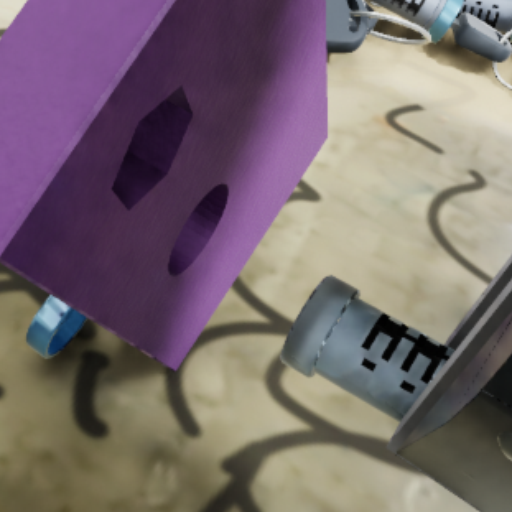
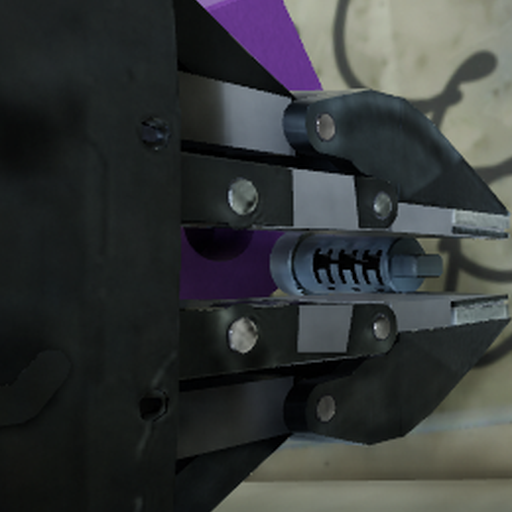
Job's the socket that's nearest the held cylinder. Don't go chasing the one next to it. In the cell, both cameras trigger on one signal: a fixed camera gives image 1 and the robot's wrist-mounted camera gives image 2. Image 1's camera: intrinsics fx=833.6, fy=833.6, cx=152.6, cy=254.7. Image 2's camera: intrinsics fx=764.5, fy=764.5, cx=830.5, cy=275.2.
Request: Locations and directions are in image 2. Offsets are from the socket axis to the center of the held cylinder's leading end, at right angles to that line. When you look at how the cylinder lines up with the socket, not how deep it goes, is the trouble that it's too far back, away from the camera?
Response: No
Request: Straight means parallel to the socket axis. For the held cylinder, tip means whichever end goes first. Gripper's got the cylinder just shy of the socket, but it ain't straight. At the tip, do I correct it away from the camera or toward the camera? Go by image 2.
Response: Toward
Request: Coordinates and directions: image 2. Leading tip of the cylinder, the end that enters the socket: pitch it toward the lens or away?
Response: Toward the lens
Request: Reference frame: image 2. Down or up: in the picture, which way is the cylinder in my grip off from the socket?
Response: down
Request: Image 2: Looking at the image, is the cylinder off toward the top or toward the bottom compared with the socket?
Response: It's off toward the bottom of the image.
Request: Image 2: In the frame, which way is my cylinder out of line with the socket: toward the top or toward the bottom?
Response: bottom
